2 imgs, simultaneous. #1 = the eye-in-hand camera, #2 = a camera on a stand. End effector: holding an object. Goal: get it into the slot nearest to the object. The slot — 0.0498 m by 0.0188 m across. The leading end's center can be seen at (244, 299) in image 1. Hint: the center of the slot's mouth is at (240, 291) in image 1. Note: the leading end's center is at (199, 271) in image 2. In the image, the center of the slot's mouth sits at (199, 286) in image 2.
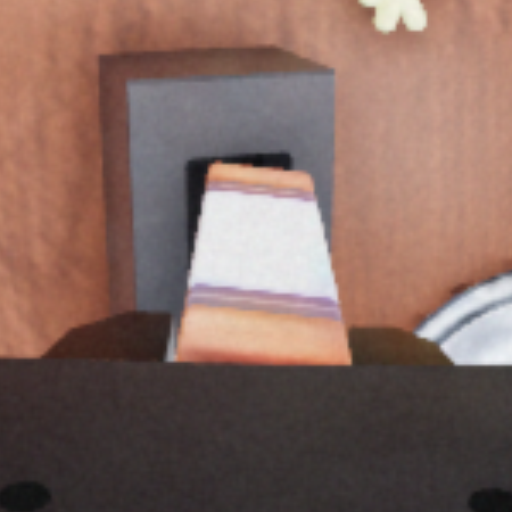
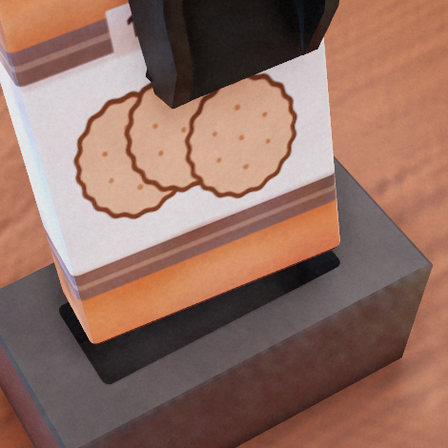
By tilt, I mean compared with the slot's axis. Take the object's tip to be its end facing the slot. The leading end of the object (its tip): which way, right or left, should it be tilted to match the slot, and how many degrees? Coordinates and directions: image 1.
Left, 17°
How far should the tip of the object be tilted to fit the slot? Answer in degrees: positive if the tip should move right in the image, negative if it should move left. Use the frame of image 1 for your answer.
-17°
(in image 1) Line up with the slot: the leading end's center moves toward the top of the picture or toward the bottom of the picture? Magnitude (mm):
Down, 0.3 mm
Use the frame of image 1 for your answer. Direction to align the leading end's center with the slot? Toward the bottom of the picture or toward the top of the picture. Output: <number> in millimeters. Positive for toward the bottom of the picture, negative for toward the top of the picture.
0.3
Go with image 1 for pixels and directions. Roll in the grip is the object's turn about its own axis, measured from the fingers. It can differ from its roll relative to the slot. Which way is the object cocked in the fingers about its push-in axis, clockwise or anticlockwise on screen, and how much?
clockwise, 6°
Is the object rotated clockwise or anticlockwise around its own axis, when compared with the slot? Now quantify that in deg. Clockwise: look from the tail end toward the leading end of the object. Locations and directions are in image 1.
Clockwise, 7 degrees
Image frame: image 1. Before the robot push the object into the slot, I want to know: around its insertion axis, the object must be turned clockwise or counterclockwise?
Counterclockwise
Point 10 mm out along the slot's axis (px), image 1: (256, 313)
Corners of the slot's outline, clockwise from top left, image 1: (185, 159), (292, 151), (287, 406), (191, 420)
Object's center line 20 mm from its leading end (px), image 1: (243, 350)
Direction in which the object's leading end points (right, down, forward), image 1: [0.05, -0.33, 0.94]
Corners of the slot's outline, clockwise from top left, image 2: (56, 308), (284, 194), (343, 264), (105, 386)
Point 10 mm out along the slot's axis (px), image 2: (200, 255)
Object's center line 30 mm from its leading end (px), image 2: (174, 137)
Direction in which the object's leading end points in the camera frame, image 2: [0.23, 0.74, 0.63]
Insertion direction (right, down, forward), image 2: [0.10, 0.57, 0.82]
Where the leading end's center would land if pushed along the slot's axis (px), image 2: (199, 283)
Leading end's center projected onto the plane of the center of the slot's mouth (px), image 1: (238, 290)
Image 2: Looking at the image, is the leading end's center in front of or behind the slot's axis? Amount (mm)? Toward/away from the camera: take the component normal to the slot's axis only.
Behind, 0.5 mm
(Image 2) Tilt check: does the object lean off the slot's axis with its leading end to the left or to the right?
Right
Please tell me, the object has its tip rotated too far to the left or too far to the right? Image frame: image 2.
Too far to the right.
